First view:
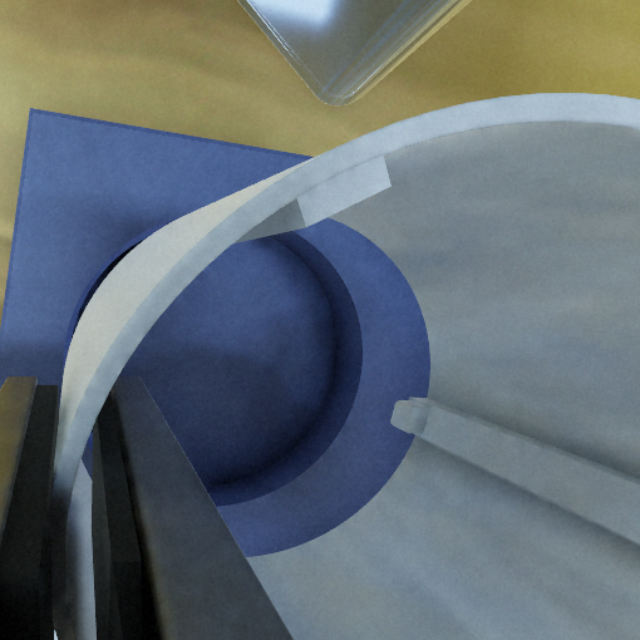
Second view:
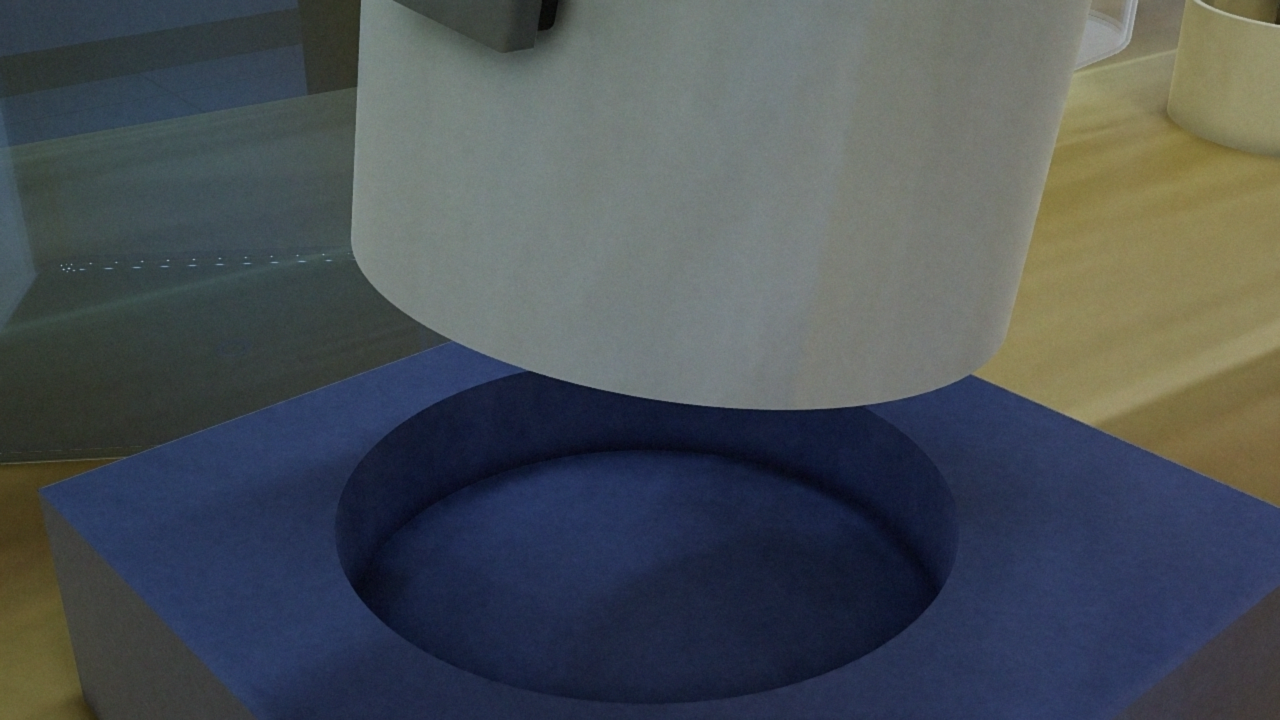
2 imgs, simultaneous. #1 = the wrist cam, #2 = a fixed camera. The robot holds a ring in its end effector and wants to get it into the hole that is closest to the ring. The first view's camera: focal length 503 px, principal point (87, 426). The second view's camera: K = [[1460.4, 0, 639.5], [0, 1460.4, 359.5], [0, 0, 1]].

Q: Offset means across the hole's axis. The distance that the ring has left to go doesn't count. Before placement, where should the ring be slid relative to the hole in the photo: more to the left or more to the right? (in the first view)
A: It should be slid more to the left.
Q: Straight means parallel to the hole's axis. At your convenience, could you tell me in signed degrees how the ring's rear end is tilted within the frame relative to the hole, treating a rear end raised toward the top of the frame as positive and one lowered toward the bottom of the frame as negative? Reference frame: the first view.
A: -4°
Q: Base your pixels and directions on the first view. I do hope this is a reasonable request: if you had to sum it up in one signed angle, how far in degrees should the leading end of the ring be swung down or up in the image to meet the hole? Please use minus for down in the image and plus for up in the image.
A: -4°
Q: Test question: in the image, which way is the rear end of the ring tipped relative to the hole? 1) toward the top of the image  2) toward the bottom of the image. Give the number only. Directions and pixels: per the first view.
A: 2
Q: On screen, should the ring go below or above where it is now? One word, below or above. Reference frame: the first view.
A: above
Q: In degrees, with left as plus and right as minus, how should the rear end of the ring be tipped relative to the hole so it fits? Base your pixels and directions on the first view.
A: +6°
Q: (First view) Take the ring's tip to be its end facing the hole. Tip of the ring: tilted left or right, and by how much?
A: Left by 6°
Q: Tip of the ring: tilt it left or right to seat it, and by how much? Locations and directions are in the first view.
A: Right by 6°
